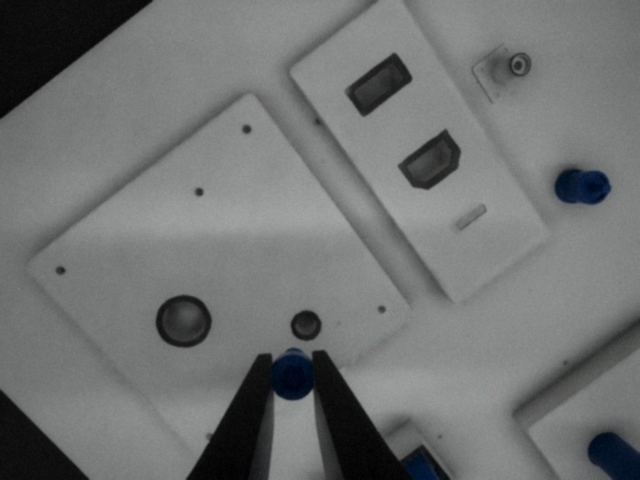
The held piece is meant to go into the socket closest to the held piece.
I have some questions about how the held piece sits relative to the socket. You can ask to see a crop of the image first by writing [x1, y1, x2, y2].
[210, 290, 350, 430]
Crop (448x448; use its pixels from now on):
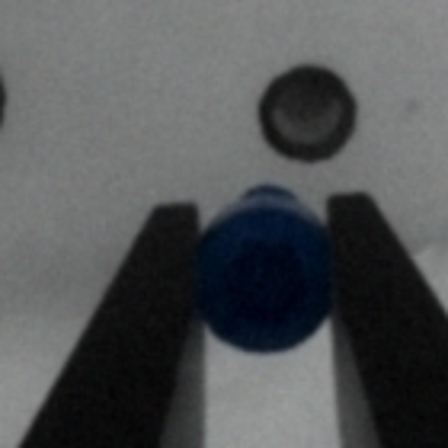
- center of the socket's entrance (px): [307, 114]
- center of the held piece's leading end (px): [267, 222]
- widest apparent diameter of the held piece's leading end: 78 px
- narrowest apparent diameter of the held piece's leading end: 75 px
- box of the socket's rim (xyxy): [273, 81, 341, 147]
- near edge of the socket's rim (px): [304, 81]
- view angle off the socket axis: 20.1 degrees
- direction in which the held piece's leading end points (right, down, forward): [-0.06, 0.09, 0.99]
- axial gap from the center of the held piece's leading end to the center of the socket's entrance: 28.2 mm
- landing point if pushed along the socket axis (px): [262, 130]
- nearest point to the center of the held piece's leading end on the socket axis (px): [320, 204]
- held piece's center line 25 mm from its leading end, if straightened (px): [273, 337]

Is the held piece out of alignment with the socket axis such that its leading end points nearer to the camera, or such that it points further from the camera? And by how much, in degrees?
further, 14.3 degrees

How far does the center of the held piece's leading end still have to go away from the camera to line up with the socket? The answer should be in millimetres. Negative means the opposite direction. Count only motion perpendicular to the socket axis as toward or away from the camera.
-1.4

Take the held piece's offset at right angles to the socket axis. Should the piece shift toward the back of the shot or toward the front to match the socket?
Toward the front
